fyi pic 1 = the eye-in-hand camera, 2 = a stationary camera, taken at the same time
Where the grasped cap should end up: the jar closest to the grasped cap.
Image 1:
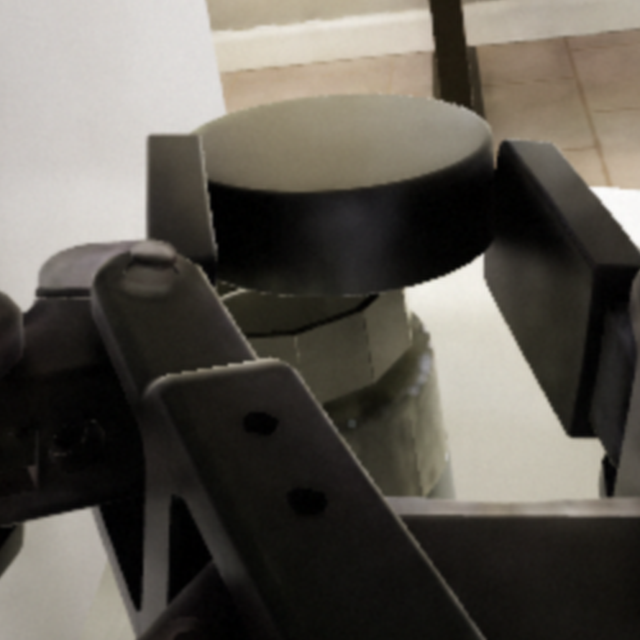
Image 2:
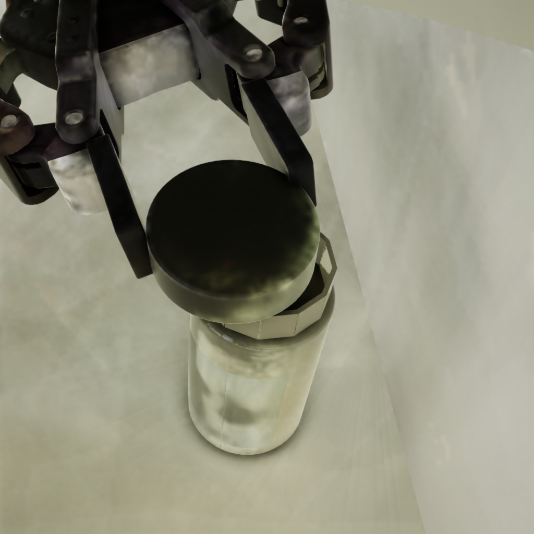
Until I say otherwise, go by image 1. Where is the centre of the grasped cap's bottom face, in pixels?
[337, 232]
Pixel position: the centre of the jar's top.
[270, 269]
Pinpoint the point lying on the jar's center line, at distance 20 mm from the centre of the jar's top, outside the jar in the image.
[247, 142]
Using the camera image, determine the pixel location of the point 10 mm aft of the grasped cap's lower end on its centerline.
[331, 166]
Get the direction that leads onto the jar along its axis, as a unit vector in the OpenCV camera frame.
[0.18, 0.94, 0.30]
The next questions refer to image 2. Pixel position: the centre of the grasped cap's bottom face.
[233, 254]
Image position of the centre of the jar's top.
[268, 259]
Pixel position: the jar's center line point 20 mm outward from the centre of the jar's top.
[275, 211]
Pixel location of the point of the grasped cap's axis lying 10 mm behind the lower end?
[233, 232]
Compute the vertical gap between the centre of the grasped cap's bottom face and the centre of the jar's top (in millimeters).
4.5 mm
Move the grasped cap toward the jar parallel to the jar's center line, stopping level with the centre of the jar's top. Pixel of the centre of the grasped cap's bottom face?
[232, 264]
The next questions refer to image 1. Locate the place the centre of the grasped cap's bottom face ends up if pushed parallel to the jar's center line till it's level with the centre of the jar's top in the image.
[341, 261]
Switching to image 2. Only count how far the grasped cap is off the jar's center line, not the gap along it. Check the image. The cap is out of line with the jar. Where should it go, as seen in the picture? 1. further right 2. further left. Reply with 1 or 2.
1
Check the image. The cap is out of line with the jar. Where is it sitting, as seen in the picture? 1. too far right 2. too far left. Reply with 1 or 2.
2
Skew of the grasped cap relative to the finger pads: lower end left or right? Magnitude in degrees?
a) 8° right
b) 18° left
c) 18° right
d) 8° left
d
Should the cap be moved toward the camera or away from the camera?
away from the camera
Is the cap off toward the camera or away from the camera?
toward the camera
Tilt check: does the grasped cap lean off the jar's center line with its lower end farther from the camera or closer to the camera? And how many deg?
Farther, 5°
